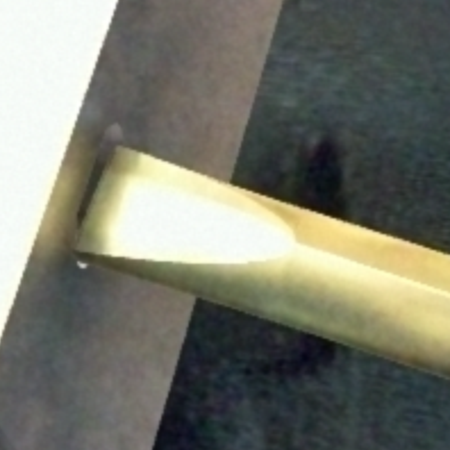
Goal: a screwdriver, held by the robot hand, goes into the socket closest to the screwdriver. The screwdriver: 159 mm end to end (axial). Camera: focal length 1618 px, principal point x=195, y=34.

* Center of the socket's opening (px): x=100, y=195
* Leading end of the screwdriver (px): x=93, y=201
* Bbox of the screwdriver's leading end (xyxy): [69, 141, 115, 262]
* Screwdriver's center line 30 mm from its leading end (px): x=382, y=295
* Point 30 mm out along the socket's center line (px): x=384, y=258
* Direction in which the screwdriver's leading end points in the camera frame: [-0.94, -0.29, 0.17]
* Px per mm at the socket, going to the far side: 2.5
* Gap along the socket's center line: 1.1 mm
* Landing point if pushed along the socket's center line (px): x=83, y=199
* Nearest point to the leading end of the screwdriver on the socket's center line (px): x=109, y=197

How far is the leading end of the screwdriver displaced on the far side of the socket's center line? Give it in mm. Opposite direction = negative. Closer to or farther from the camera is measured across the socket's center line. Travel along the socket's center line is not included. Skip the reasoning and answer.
-6.1

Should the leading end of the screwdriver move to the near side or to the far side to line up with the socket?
Far side

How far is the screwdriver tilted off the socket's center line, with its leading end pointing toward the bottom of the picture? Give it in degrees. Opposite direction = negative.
-5

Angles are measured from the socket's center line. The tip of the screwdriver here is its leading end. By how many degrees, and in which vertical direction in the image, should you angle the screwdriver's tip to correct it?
5° down

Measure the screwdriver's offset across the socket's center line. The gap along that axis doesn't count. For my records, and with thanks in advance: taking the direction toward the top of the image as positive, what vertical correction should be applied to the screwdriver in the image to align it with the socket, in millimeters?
+0.7 mm

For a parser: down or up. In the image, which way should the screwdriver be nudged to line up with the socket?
up

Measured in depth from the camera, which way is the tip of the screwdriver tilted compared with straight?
Toward the camera

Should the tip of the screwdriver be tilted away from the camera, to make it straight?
Yes

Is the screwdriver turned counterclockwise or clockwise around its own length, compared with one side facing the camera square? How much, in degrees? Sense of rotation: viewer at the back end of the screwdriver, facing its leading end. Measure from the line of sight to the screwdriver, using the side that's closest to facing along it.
Clockwise, 21°
